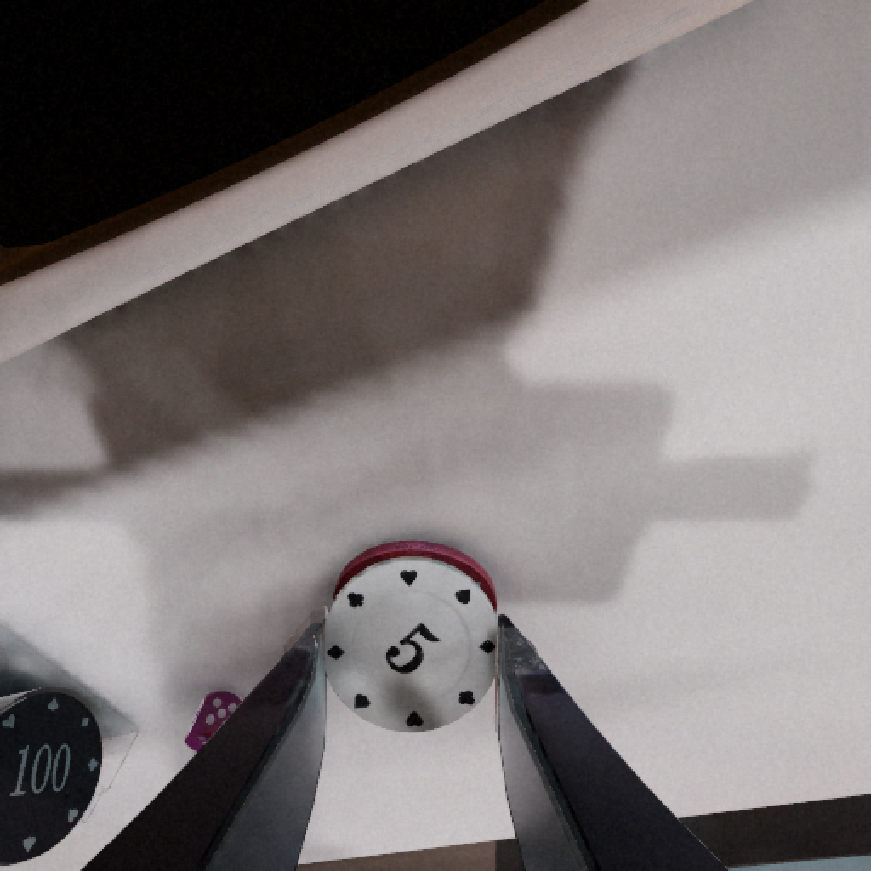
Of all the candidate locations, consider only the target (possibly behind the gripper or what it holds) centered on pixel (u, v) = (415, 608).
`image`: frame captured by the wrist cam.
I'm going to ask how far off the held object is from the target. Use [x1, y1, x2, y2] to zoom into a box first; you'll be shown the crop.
[290, 420, 610, 740]
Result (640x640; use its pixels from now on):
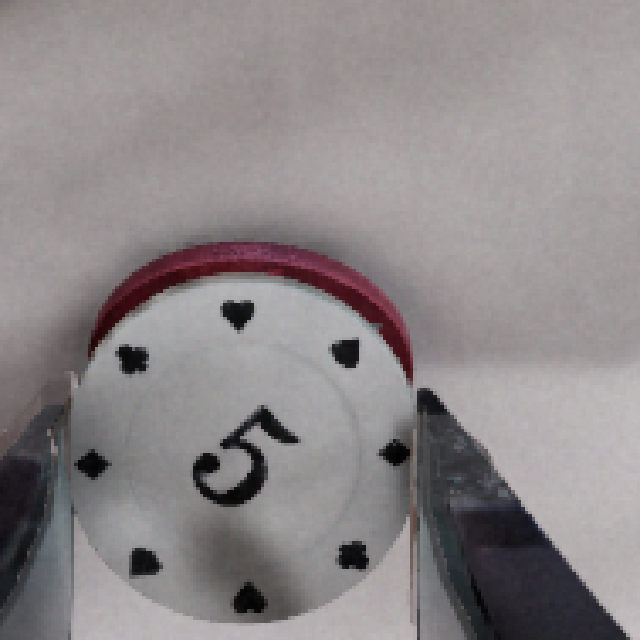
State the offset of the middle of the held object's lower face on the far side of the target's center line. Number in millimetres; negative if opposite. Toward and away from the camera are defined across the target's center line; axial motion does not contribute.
-0.4
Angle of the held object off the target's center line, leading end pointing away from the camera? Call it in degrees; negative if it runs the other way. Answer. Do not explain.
27
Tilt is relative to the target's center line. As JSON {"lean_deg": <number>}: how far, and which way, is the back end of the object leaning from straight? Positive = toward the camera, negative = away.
{"lean_deg": 27}
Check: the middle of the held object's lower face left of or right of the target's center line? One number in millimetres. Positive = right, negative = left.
-0.2
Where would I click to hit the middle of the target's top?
(250, 376)
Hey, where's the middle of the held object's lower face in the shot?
(243, 442)
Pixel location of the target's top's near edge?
(259, 258)
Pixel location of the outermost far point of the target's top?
(243, 475)
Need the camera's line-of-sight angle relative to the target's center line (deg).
52°
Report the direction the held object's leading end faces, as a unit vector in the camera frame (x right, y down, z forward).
[-0.01, -0.09, 1.00]
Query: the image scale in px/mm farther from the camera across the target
5.5
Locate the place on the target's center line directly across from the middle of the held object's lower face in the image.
(245, 444)
